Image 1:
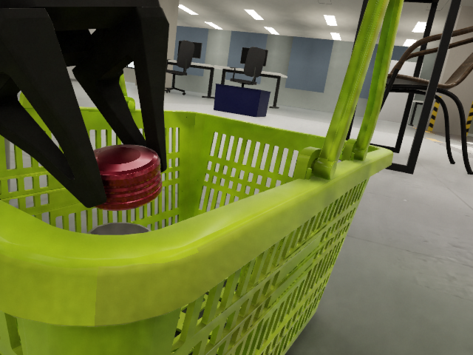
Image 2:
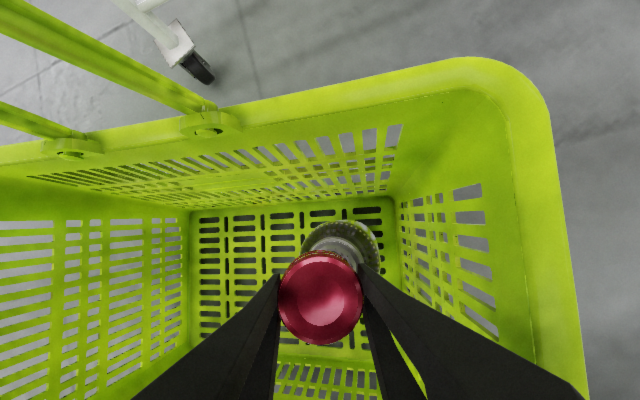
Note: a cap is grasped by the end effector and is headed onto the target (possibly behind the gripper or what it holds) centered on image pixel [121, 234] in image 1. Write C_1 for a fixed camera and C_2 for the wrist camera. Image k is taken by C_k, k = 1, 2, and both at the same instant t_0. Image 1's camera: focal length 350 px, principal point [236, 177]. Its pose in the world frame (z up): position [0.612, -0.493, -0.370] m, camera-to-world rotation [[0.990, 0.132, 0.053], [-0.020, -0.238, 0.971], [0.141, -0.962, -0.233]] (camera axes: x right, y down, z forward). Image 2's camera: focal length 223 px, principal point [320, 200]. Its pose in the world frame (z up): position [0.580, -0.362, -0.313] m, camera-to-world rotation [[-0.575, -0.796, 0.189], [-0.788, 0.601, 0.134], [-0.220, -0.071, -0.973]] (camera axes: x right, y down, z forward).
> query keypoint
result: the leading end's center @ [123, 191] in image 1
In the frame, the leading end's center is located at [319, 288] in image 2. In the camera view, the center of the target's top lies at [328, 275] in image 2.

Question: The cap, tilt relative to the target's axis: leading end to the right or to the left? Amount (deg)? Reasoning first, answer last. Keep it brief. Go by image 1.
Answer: Leading end at [123, 191]
20 mm back along its center line: [119, 155]
If it were straight, that would be at [126, 153]
The difference has a component of 7.1 px to the left
At about 2.14 px/mm, that's 7.1 / 2.14 = 3.3 mm
Its tail end leans asin(3.3 / 20) = 9° that way, so its leading end points to the right
So: right, 9°
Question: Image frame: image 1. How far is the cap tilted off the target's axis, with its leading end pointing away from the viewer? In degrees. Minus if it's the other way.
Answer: 12
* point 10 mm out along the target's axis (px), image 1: [122, 216]
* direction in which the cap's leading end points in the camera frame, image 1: [-0.03, 0.89, 0.46]
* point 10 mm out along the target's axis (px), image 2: [324, 279]
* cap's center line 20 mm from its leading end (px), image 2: [320, 300]
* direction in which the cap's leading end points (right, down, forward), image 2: [-0.04, 0.12, 0.99]
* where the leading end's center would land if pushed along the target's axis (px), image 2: [327, 276]
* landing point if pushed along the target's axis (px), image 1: [121, 233]
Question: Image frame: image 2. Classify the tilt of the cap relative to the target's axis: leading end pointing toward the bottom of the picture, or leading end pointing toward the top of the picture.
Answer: down
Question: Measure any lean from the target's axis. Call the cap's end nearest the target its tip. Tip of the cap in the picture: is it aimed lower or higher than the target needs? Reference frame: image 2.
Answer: lower
